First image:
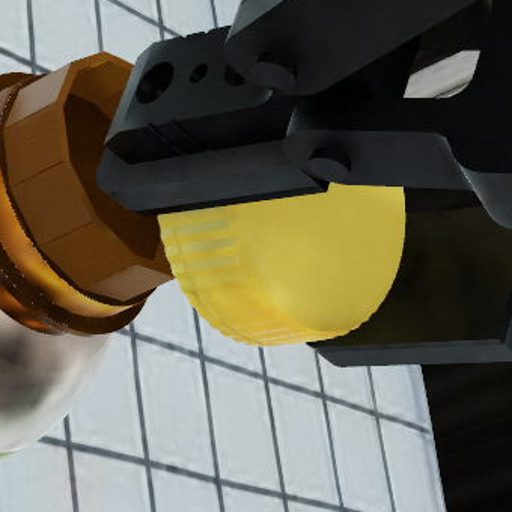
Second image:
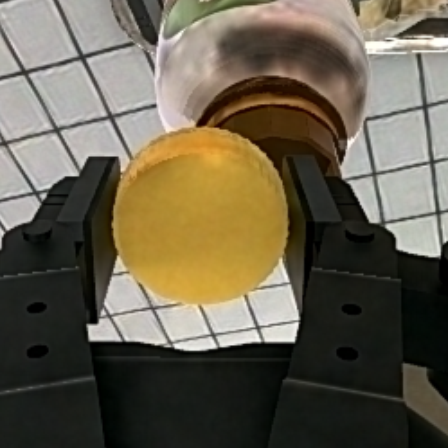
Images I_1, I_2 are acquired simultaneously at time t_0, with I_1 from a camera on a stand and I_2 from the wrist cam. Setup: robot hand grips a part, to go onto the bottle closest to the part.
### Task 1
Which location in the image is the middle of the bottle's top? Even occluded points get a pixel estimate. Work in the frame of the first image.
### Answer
(140, 162)
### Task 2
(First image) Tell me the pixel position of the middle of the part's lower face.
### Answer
(254, 210)
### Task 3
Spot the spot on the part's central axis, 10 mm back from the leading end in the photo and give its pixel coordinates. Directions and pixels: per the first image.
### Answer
(306, 202)
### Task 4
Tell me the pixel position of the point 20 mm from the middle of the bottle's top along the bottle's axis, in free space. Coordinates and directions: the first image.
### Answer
(252, 108)
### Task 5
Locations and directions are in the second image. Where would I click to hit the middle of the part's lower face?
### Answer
(200, 205)
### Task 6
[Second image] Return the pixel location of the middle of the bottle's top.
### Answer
(272, 187)
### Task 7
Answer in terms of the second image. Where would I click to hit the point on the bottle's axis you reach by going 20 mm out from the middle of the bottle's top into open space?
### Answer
(279, 248)
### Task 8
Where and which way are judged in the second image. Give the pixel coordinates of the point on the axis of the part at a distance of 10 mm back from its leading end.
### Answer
(200, 225)
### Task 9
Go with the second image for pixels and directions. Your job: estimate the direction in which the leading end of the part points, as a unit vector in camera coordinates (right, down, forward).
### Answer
[0.03, -0.34, 0.94]
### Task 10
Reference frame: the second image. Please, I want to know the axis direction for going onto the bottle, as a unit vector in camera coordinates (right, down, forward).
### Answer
[0.03, -0.61, 0.80]
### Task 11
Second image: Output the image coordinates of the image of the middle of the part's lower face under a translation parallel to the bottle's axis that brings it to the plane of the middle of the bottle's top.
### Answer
(200, 186)
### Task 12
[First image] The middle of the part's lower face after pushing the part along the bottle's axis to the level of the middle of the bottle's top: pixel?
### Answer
(218, 226)
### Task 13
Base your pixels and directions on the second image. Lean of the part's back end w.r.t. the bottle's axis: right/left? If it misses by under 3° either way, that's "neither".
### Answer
neither
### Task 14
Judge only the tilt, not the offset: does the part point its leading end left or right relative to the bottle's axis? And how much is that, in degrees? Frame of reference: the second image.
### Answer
1.5° left
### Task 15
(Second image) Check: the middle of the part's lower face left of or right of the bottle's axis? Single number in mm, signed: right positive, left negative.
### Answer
-17
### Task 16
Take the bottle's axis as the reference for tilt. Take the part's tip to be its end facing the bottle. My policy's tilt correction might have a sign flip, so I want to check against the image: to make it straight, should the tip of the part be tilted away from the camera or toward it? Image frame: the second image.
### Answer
The tip should be tilted toward the camera.
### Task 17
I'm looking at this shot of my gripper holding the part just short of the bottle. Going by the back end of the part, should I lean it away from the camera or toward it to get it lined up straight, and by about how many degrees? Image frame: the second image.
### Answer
Away from the camera, 17.4°
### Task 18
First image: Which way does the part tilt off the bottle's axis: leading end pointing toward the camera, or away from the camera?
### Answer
away
